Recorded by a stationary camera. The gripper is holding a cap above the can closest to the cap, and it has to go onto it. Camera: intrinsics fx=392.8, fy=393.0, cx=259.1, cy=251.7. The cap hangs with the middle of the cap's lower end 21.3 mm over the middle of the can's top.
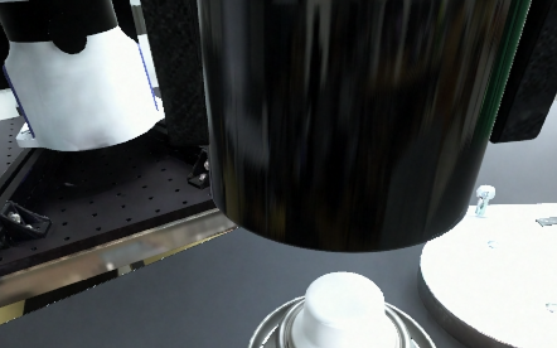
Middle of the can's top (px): [344, 295]
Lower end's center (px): [334, 181]
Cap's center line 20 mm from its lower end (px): [343, 82]
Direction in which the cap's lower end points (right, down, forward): [0.02, 0.81, 0.59]
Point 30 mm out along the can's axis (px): [350, 174]
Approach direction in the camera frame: [0.09, 0.78, 0.62]
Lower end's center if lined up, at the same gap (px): [348, 215]
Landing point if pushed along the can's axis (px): [332, 257]
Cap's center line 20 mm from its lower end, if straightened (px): [336, 84]

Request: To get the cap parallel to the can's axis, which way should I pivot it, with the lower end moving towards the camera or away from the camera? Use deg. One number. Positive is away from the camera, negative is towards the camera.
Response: 3.5

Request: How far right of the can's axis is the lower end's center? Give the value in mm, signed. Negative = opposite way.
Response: -3.1

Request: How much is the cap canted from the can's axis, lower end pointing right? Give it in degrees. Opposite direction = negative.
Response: -3.6

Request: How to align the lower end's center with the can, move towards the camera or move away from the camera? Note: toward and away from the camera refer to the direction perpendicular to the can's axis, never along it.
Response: Towards

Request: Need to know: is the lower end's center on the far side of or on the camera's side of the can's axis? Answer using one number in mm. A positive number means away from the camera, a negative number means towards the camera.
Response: 13.1
